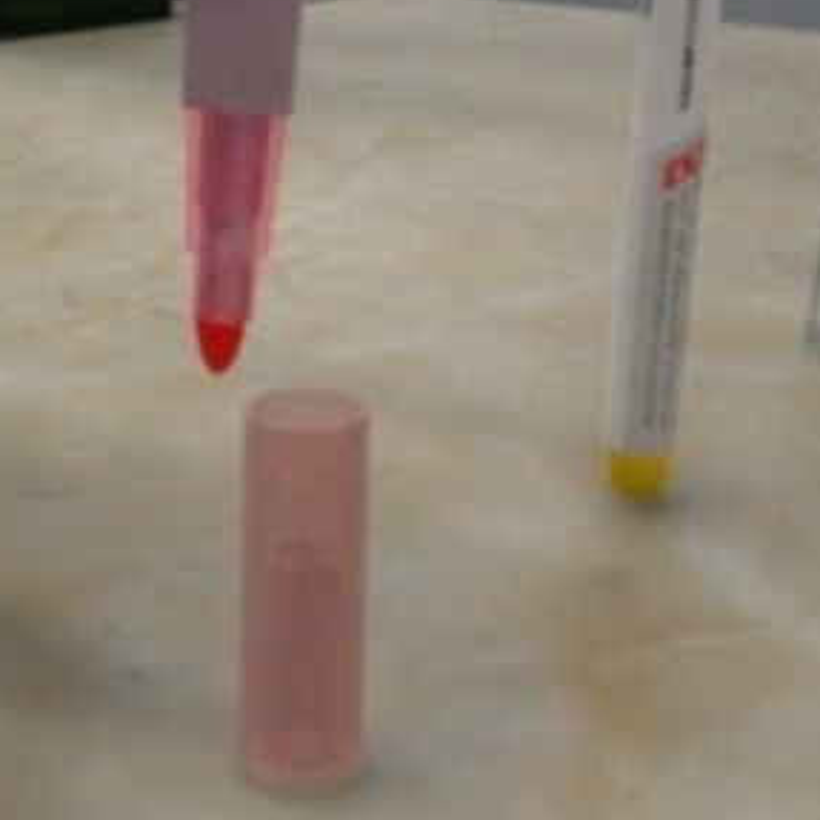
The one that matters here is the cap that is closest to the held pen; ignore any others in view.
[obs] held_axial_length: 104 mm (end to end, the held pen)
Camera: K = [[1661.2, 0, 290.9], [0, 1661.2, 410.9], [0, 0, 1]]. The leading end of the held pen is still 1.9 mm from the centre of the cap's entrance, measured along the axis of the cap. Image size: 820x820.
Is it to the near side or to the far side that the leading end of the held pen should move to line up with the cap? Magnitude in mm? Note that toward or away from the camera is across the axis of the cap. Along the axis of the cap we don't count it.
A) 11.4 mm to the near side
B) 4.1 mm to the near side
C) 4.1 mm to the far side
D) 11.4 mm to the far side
B
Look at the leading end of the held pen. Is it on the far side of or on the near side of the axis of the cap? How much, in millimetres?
4.1 mm to the far side
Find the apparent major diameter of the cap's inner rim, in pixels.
108
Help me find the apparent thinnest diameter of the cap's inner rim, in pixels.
38
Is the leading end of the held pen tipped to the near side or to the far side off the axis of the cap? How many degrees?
12 degrees to the near side
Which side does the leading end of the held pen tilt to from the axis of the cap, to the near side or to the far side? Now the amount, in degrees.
12 degrees to the near side
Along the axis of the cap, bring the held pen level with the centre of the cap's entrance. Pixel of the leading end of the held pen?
(217, 392)
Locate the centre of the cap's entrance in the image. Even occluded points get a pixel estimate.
(306, 407)
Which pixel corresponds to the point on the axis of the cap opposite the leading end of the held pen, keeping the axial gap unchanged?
(307, 389)
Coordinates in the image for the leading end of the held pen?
(217, 375)
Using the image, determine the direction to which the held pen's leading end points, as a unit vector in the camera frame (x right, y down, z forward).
[-0.08, 0.99, 0.15]
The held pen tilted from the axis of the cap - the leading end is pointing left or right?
Left
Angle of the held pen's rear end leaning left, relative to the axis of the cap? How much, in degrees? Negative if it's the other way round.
-4
